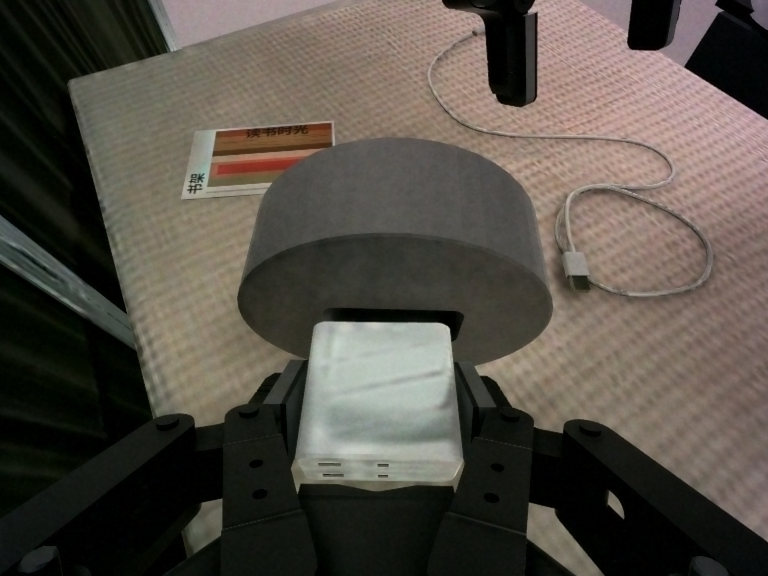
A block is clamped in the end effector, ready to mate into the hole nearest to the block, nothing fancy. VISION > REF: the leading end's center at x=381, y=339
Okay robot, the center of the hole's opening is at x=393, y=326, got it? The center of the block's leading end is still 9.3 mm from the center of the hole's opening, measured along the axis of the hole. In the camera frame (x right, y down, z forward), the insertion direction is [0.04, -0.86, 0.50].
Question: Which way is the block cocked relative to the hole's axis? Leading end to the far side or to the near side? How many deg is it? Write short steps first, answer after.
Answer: If it were straight, the block would be seen about 67° from end-on
It's seen about 58° from end-on
Its back end leans 67 - 58 = 9° to the near side, so its leading end points to the far side
=> far side, 9°

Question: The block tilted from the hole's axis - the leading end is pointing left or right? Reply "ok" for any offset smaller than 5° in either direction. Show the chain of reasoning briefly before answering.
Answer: Leading end at x=381, y=339
30 mm back along its center line: x=380, y=412
If it were straight, that would be at x=378, y=416
The difference has a component of 1.9 px right
At about 2.78 px/mm, that's 1.9 / 2.78 = 0.7 mm
Its back end leans asin(0.7 / 30) = 1° that way, so its leading end points left
=> ok

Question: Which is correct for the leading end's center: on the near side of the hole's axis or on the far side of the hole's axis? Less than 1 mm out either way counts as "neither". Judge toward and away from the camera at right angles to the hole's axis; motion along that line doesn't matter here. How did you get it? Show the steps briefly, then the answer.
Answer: Leading end at x=381, y=339, hole at x=393, y=326
Gap along the axis ≈ 9.3 mm
Pushed straight in, it lands at x=382, y=318
Its miss has a component of 7.7 px to the near side
Scale that way ≈ 1.02 px/mm
Offset = 7.7 / 1.02 = 7.5 mm
=> near side

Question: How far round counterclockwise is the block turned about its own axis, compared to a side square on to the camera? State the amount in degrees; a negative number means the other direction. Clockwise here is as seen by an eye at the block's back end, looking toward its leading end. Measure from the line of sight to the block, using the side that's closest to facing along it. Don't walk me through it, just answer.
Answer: 1

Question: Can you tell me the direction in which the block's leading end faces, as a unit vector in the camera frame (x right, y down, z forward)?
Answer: [0.01, -0.78, 0.63]
